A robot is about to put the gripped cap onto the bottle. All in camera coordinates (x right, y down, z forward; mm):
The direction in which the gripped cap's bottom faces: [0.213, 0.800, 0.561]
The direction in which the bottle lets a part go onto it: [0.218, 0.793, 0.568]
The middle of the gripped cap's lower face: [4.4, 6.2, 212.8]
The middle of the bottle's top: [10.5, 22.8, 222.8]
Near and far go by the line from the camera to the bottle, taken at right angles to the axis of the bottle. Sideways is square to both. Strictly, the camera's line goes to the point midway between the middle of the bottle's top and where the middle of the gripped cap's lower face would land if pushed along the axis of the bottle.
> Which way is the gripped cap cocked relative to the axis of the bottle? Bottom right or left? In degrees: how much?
0°
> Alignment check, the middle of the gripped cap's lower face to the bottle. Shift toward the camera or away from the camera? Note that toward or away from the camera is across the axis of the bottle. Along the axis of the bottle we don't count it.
toward
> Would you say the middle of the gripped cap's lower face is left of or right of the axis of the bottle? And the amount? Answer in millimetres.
left, 1.6 mm
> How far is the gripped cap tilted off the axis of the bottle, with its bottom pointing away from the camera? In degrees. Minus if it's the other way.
-1
